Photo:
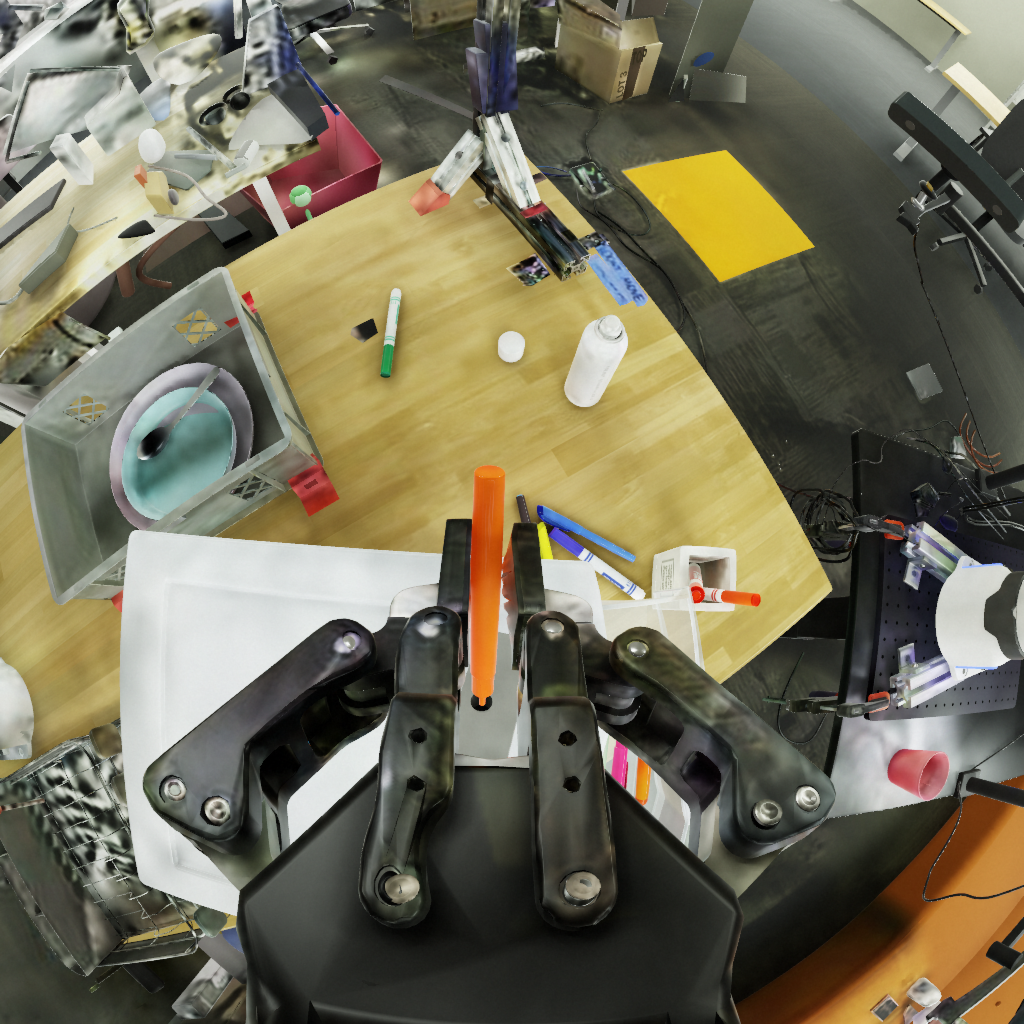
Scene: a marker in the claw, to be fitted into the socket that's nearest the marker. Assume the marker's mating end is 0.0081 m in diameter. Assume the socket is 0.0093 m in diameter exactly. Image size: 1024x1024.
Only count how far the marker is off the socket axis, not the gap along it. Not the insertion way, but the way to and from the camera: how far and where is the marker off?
9.3 mm too close to the camera

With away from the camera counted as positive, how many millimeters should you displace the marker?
9.3 mm

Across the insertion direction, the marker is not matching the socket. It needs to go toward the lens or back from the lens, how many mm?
Back from the lens, 9.3 mm.

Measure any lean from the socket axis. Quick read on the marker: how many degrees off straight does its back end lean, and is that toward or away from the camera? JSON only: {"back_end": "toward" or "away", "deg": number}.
{"back_end": "away", "deg": 13.9}

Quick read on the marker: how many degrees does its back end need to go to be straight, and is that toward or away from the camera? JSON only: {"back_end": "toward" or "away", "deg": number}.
{"back_end": "toward", "deg": 13.9}
